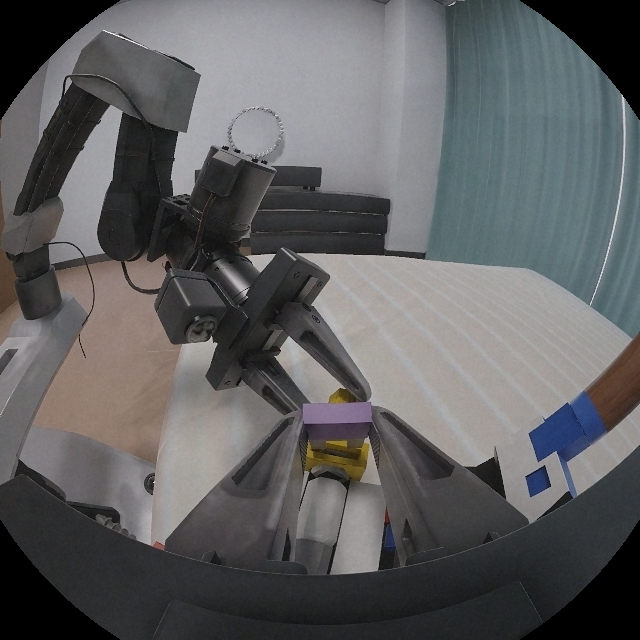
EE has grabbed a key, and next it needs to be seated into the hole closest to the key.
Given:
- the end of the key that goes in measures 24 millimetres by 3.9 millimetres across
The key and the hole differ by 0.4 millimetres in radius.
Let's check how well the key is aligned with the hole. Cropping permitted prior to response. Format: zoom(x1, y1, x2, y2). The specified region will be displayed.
zoom(260, 350, 420, 510)
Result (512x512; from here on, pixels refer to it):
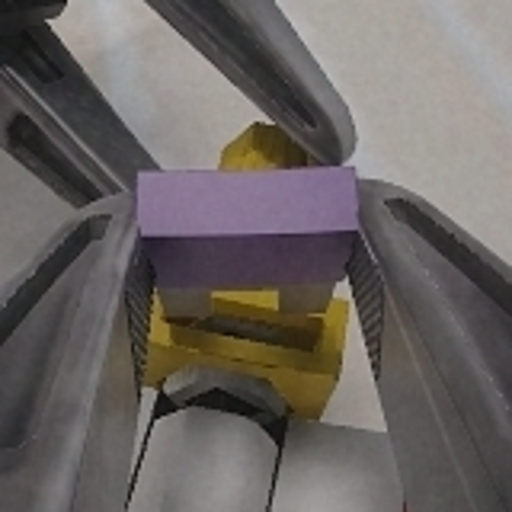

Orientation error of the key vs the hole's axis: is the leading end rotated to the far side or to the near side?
Far side

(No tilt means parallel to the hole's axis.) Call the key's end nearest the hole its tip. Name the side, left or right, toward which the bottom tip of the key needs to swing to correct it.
left

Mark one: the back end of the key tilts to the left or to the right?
left

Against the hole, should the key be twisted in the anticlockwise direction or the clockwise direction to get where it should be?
clockwise

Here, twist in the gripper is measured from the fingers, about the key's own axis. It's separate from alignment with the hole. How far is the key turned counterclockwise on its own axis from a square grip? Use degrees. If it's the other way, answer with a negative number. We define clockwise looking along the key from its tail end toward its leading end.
-2

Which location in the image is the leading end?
(245, 310)

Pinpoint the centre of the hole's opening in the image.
(243, 321)

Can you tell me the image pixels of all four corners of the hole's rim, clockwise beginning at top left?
(170, 287), (325, 319), (320, 353), (160, 320)

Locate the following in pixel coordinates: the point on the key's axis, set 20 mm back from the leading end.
(246, 269)

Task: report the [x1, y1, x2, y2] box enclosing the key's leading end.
[170, 299, 320, 319]

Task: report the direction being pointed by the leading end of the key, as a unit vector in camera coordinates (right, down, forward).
[0.05, 0.69, 0.72]

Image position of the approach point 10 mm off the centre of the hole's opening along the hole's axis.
(251, 287)

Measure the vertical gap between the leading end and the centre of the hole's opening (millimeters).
3

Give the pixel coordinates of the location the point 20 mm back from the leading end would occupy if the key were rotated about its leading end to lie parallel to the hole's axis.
(262, 234)

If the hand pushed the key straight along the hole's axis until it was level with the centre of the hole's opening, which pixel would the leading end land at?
(242, 320)
